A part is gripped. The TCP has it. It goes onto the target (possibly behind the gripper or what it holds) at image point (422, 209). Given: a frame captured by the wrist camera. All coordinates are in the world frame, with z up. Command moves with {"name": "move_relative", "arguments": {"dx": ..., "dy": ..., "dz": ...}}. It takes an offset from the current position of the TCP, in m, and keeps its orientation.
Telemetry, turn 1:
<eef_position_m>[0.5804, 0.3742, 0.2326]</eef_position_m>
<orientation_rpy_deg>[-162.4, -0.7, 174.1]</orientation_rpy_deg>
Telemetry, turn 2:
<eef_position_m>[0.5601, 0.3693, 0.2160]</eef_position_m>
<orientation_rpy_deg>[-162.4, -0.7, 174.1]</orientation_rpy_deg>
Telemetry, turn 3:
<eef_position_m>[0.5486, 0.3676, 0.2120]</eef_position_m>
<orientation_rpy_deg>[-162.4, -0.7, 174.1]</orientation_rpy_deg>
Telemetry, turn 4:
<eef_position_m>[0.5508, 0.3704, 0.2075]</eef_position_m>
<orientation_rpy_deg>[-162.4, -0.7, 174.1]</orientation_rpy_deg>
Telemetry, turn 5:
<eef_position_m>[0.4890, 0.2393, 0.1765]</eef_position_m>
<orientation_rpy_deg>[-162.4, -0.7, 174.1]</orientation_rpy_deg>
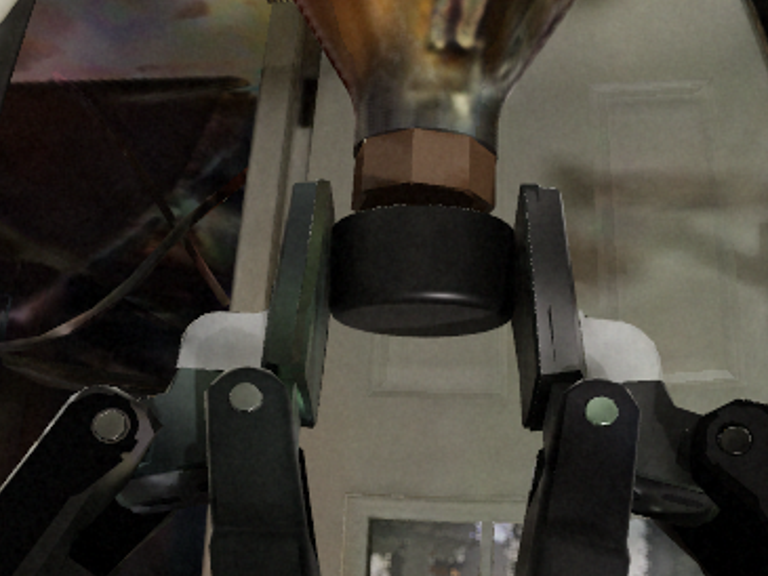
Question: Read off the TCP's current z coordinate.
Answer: 0.1765
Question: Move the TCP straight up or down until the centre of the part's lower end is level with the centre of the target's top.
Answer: {"name": "move_relative", "arguments": {"dx": 0.0000, "dy": 0.0000, "dz": -0.0056}}
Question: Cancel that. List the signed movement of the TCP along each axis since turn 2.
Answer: [-0.0711, -0.1300, -0.0395]
